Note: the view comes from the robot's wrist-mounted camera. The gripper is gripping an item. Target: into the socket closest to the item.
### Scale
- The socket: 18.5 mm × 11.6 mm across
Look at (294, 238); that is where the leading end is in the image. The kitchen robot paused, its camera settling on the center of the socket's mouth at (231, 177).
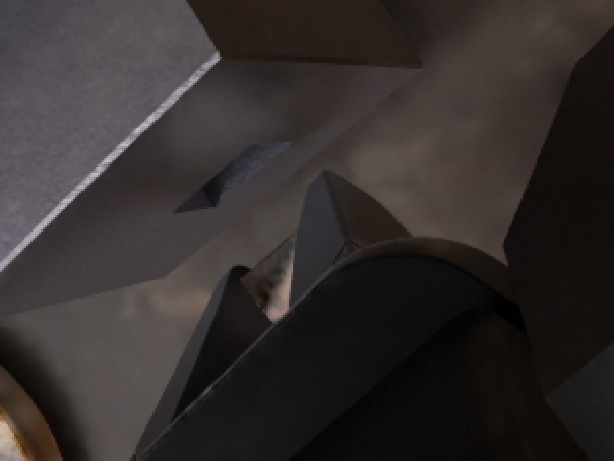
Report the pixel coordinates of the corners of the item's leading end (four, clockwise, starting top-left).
(238, 280), (325, 203), (348, 197), (265, 269)
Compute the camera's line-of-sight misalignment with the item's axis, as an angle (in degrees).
82
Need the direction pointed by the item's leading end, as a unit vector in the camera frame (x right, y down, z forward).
[-0.61, -0.78, 0.12]
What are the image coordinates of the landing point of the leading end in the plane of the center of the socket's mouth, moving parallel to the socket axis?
(248, 162)
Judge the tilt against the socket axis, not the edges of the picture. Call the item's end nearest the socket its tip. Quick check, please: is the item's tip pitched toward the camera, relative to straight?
Yes
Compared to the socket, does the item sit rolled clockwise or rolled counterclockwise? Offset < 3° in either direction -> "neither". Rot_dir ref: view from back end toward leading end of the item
Clockwise
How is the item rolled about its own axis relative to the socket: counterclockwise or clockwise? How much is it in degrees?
10° clockwise
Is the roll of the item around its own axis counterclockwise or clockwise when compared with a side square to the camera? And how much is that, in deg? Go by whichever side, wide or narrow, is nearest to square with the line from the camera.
20° counterclockwise
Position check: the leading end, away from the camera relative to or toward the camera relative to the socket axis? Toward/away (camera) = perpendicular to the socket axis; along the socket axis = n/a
Toward
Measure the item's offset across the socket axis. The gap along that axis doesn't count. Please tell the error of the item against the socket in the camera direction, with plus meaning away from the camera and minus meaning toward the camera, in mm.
-2.3 mm
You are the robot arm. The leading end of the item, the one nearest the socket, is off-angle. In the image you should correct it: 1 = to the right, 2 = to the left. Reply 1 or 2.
1
